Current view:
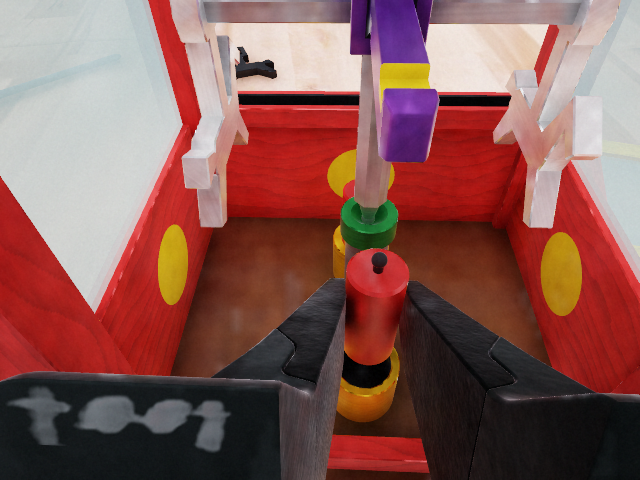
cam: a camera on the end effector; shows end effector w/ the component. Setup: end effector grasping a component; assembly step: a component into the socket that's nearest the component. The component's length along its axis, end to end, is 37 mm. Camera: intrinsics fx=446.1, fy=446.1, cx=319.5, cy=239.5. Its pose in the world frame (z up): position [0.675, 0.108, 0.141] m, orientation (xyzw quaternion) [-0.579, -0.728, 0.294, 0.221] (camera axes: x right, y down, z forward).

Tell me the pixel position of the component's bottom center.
[367, 342]

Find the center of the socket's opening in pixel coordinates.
[364, 361]

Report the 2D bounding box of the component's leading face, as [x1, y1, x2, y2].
[342, 321, 392, 366]

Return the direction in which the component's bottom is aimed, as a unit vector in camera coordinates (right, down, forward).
[0.01, 0.68, 0.74]

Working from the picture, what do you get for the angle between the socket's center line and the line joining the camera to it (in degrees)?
28

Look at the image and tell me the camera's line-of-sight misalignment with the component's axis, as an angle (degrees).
30

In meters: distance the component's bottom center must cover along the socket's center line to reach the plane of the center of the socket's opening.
0.0059 m

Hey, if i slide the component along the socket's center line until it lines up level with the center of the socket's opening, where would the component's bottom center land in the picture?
[366, 353]

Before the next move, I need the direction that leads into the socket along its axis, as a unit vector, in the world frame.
[0.00, 0.00, -1.00]

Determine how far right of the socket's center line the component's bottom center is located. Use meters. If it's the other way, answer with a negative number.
0.0003

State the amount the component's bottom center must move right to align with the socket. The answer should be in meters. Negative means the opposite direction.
-0.0003

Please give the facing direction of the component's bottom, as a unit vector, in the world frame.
[-0.01, -0.02, -1.00]

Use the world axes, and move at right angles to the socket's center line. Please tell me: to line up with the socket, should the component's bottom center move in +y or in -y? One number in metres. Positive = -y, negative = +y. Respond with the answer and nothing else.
0.0002

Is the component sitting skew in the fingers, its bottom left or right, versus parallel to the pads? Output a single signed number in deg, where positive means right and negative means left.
0

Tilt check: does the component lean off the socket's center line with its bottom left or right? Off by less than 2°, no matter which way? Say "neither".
neither

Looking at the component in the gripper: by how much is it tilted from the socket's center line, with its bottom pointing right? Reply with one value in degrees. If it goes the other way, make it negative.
-1

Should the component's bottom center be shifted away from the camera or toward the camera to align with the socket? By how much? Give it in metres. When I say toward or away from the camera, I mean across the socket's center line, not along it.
0.0026 m toward

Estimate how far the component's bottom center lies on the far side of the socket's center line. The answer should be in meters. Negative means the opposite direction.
0.0026
